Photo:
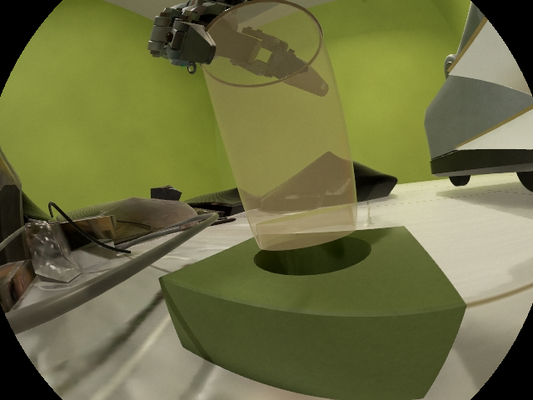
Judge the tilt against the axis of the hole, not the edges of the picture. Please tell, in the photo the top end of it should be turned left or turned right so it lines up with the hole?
right
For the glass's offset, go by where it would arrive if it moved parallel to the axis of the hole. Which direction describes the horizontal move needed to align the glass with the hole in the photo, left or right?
Right
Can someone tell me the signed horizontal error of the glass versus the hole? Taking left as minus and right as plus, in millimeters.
-1.3 mm
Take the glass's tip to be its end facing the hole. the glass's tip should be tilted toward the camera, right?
no
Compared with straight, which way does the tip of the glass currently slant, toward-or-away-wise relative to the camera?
Toward the camera
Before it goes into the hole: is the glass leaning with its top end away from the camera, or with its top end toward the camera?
away
